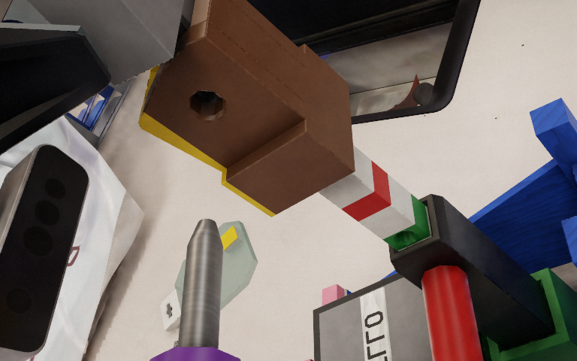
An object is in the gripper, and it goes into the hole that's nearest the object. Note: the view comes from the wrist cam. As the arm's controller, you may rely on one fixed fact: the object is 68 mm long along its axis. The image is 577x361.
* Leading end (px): [207, 223]
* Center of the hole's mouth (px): [205, 105]
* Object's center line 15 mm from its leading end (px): [202, 288]
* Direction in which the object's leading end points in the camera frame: [-0.02, -0.76, 0.65]
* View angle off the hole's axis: 44°
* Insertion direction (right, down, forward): [0.00, -0.76, 0.65]
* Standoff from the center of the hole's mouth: 30 mm
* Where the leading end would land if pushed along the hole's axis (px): [218, 117]
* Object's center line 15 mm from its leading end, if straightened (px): [200, 288]
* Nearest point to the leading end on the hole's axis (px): [192, 211]

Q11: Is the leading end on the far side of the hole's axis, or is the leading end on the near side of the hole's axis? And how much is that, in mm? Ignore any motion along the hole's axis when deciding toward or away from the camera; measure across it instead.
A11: 3 mm to the far side

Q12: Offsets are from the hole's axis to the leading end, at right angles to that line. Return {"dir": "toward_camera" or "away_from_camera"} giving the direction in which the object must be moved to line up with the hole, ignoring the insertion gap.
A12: {"dir": "toward_camera"}

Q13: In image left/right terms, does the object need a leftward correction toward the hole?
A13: Yes

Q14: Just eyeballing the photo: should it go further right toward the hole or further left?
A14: It should go further left.

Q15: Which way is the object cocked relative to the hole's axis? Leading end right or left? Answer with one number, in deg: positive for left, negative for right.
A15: +1

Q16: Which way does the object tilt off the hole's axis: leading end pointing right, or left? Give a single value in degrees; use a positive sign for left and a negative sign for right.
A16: +1
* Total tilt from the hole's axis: 1°
